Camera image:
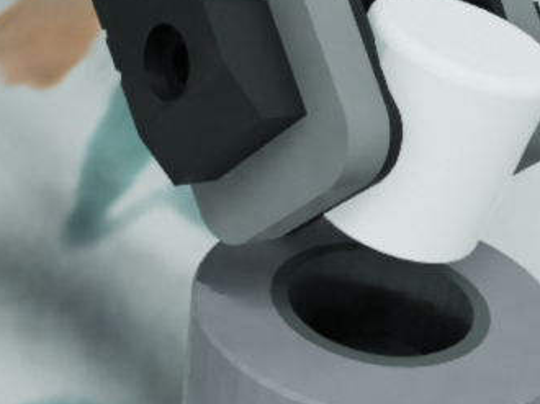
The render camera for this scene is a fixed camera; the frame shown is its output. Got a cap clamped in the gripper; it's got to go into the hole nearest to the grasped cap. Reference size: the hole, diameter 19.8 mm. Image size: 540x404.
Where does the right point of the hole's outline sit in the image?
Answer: (474, 318)
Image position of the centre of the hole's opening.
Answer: (380, 300)
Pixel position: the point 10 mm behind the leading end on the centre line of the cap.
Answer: (431, 118)
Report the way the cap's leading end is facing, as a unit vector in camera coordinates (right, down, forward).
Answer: [-0.29, 0.71, 0.64]
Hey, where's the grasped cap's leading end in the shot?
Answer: (391, 209)
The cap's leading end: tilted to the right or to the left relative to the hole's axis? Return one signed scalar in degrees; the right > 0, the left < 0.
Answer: -11
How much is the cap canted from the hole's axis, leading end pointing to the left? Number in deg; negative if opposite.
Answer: 11
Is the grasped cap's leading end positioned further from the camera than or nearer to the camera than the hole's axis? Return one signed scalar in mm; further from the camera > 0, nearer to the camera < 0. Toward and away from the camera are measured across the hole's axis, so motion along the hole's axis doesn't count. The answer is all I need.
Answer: -2
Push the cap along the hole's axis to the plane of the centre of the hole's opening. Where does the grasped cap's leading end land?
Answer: (371, 307)
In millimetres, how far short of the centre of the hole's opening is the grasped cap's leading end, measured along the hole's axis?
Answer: 11 mm
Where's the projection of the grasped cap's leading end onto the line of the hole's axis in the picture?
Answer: (400, 203)
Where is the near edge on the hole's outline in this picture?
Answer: (369, 353)
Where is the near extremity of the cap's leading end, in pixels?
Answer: (382, 254)
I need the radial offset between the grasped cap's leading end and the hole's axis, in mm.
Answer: 2
